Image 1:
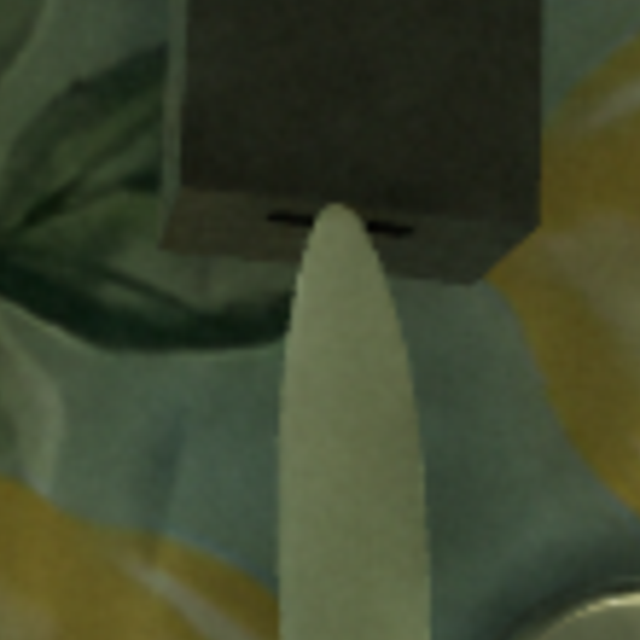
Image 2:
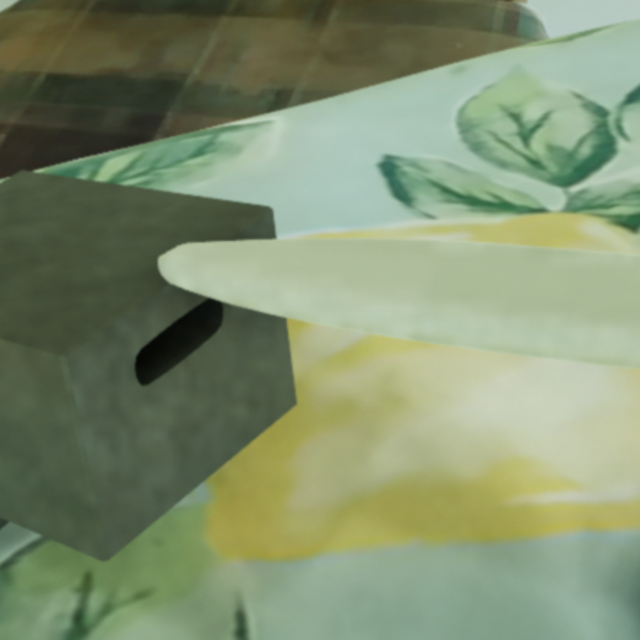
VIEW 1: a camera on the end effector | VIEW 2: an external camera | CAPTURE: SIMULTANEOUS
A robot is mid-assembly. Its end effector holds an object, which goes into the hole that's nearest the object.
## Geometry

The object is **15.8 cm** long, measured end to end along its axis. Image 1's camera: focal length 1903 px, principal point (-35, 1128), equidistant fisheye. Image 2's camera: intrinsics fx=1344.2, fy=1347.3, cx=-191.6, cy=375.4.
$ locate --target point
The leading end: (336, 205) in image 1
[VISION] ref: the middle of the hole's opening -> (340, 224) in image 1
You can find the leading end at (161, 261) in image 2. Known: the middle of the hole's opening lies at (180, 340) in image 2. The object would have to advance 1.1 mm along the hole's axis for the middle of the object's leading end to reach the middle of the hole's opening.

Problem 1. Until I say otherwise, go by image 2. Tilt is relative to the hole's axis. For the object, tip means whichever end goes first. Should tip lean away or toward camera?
away

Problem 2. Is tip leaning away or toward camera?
toward

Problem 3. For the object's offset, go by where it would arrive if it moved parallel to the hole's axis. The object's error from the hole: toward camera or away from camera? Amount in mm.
Toward camera, 7.2 mm.

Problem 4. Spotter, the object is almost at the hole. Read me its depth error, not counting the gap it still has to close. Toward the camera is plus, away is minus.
+7.2 mm

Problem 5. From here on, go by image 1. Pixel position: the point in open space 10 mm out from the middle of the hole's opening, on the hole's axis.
(335, 331)

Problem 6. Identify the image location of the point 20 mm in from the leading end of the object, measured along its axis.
(348, 436)

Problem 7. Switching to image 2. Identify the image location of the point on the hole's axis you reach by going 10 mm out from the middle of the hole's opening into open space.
(270, 362)

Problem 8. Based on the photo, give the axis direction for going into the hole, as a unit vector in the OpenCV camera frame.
[-0.60, -0.22, 0.77]

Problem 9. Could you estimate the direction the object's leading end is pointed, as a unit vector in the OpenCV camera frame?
[-0.66, -0.16, 0.73]

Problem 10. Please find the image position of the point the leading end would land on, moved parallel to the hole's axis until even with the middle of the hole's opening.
(151, 259)

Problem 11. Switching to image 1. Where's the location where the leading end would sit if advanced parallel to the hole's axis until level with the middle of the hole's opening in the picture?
(336, 192)
